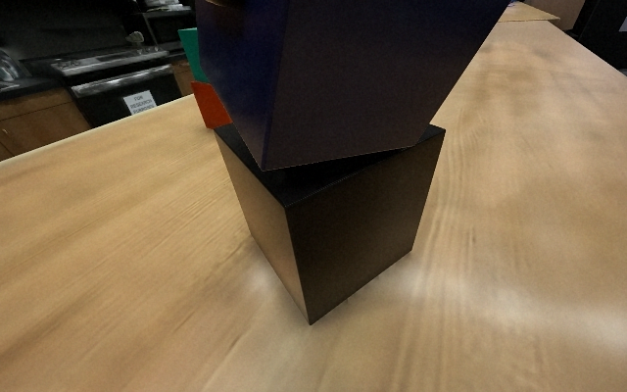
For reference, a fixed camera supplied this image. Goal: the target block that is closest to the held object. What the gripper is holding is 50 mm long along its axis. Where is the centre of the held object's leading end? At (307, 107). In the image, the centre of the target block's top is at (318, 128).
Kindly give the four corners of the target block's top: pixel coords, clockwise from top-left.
(210, 127), (333, 92), (448, 128), (284, 208)
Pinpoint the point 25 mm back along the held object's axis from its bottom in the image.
(332, 5)
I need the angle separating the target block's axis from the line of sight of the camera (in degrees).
67°
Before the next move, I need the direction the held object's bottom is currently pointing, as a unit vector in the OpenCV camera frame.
[-0.25, 0.68, 0.69]
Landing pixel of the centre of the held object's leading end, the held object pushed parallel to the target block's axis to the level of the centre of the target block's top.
(310, 146)
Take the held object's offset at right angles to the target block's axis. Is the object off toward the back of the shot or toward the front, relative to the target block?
Toward the front
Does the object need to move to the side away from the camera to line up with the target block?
Yes
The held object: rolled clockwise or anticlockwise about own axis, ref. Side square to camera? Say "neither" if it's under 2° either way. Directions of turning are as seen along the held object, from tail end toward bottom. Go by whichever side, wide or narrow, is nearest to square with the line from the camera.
Anticlockwise
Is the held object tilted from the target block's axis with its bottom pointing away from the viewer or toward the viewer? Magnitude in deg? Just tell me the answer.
Away, 7°
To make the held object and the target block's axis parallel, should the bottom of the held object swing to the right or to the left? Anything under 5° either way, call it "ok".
Right
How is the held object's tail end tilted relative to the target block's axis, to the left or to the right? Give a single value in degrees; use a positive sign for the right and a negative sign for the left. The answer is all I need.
19
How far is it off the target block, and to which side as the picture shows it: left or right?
3.2 mm to the left
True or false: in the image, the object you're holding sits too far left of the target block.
True
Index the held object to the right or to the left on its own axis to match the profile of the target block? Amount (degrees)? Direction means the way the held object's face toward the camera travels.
Right, 3°
